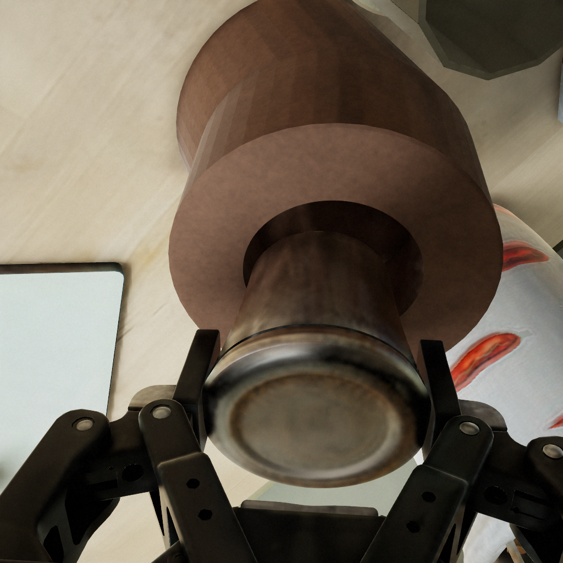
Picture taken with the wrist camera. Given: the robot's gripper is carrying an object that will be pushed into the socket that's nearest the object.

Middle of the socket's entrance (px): (332,275)
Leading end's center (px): (319,286)
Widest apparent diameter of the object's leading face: 140 px
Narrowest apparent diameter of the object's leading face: 106 px
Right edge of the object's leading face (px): (390,288)
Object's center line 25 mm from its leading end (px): (317,337)
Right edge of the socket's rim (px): (423,277)
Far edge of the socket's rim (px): (330,339)
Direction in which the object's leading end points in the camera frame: [0.07, -0.64, 0.77]
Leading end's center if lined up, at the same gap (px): (332,279)
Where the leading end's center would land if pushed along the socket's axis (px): (319,282)
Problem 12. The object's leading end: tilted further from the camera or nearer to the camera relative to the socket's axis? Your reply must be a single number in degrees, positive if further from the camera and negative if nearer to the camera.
0.7
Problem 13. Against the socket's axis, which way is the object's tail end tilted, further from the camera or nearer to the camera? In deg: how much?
Nearer, 0.7 deg
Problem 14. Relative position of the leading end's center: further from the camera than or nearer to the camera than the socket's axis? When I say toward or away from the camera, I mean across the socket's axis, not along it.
Further
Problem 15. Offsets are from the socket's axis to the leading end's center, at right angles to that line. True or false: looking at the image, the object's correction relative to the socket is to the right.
True
